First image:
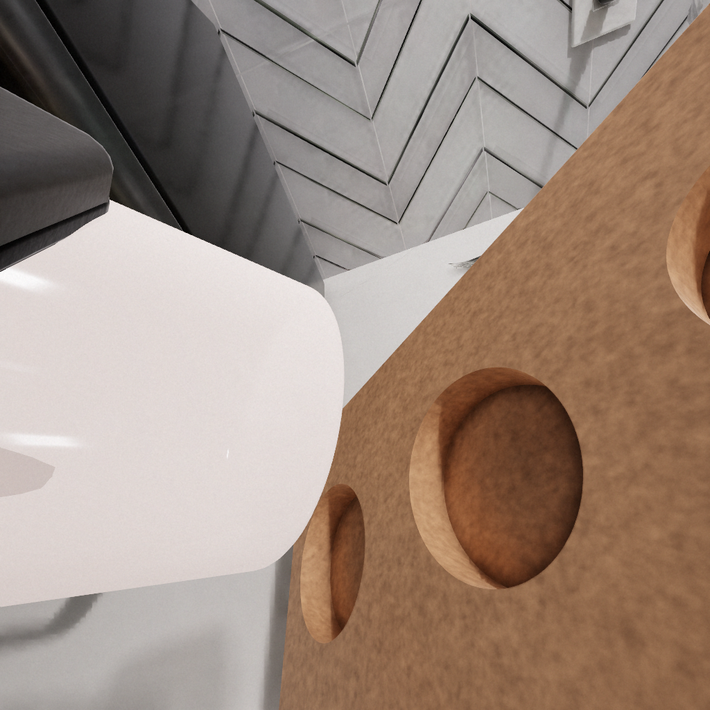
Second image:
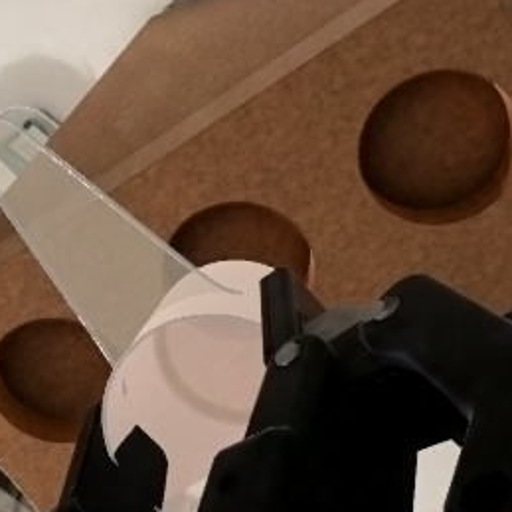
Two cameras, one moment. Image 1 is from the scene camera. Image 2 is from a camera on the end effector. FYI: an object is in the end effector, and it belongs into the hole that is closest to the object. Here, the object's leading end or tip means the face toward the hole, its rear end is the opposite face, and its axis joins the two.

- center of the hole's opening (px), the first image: (473, 463)
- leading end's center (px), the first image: (282, 415)
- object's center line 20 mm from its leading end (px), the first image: (148, 394)
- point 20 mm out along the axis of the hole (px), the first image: (403, 440)
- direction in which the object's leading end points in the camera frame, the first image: [0.82, 0.24, 0.51]
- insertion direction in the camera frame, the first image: [0.86, 0.36, 0.38]
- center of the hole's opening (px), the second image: (237, 273)
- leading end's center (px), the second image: (239, 340)
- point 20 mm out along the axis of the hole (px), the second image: (238, 302)
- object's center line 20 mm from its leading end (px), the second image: (231, 372)
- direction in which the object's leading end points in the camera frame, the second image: [0.18, -0.19, 0.97]
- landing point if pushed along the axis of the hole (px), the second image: (236, 266)
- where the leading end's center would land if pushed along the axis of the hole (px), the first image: (473, 474)

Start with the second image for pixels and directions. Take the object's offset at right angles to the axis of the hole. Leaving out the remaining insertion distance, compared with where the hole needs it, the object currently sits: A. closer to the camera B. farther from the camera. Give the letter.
A

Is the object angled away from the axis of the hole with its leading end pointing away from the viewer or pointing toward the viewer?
away

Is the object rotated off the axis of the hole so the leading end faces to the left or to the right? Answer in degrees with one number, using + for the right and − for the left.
6

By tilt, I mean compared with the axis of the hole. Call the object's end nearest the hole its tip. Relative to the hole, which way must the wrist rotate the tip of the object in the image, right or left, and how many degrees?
Left, 6 degrees

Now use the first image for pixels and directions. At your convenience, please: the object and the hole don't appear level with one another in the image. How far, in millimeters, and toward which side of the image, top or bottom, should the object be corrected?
Toward the top, 2.2 mm
